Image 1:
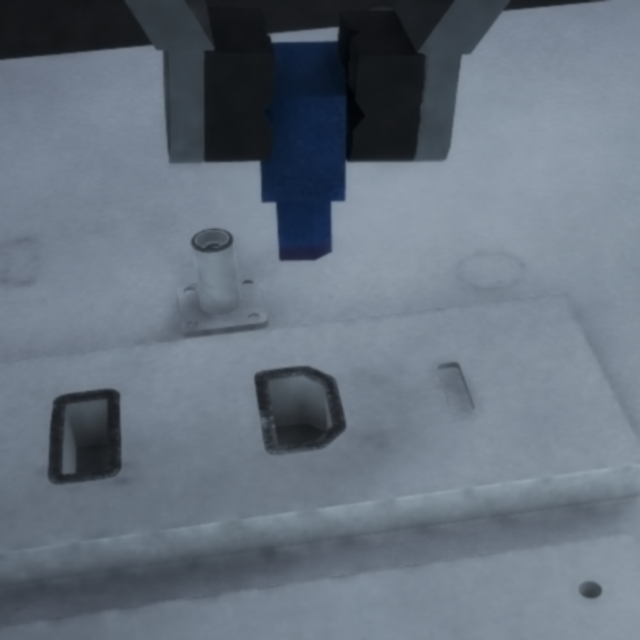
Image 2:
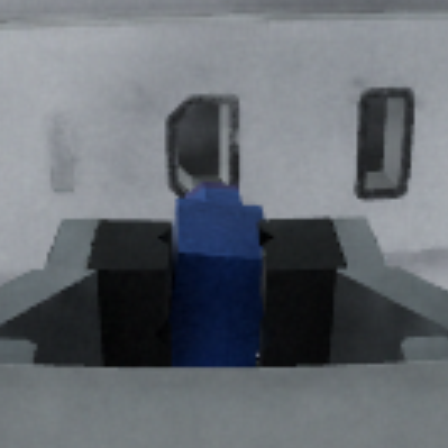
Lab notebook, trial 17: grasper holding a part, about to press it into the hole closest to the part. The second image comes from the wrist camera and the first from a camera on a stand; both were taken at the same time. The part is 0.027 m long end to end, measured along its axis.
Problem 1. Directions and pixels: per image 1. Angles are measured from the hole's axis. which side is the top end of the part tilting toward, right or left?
right
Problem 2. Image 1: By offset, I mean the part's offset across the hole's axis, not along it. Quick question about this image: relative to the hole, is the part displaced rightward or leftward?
It's displaced rightward.
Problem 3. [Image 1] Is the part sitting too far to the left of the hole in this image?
No
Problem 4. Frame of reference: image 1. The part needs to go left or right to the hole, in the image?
Left
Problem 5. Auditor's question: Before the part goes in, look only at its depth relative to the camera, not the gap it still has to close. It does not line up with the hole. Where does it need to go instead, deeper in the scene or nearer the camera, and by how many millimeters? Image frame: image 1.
Nearer the camera, 2.4 mm
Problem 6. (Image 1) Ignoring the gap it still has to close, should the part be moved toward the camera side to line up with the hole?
Yes
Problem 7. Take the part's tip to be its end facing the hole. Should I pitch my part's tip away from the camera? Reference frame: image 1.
Yes.
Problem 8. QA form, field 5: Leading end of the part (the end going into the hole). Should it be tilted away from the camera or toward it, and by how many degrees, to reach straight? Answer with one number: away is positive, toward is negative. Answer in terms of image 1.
2.1°
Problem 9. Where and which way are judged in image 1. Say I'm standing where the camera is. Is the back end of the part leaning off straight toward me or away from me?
Away
